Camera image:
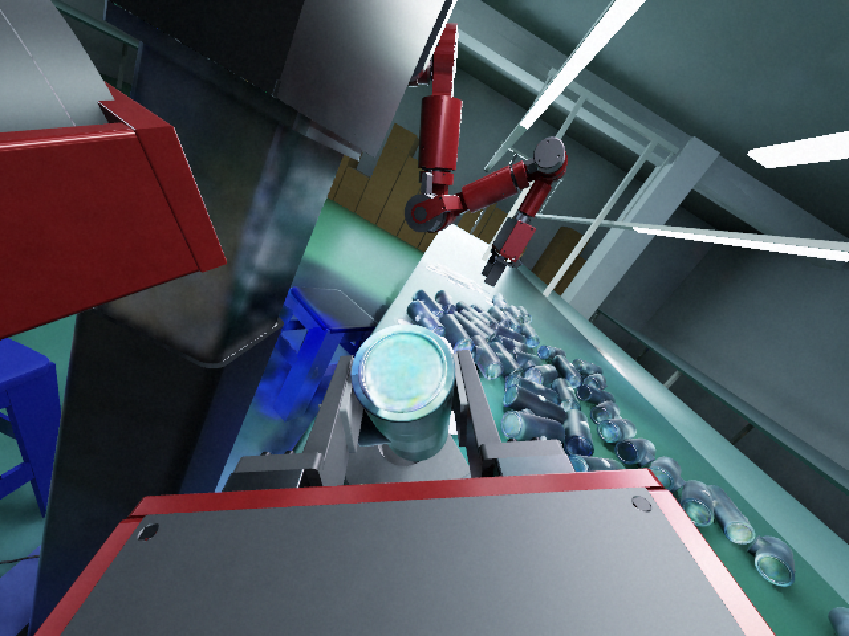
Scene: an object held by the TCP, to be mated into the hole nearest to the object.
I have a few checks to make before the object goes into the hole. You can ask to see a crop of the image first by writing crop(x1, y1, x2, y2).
crop(310, 290, 570, 550)
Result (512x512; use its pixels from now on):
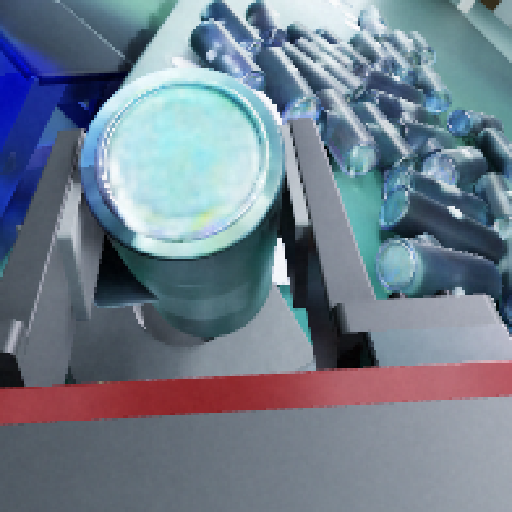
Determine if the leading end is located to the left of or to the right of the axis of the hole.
right
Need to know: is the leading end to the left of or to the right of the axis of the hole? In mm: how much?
right, 10.8 mm
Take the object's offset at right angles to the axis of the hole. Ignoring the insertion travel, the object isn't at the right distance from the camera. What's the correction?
Move it farther from the camera.
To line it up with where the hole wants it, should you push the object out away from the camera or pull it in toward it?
Push out
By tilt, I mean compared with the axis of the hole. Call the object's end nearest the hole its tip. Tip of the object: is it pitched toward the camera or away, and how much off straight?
Away, 3.5°
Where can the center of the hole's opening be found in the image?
[186, 287]
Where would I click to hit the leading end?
[209, 270]
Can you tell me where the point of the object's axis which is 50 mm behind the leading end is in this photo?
[200, 230]
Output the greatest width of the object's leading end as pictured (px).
130 px
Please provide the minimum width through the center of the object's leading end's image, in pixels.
125 px
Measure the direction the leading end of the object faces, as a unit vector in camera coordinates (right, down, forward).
[0.04, 0.53, 0.85]
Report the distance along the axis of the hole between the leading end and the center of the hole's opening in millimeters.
Can't tell exactly from this far: roughly 40 to 71 mm. A closer look would help.
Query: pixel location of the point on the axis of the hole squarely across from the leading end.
[174, 254]
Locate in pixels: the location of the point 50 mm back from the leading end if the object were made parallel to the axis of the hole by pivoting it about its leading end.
[197, 221]
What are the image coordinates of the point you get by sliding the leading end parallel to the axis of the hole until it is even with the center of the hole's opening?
[217, 301]
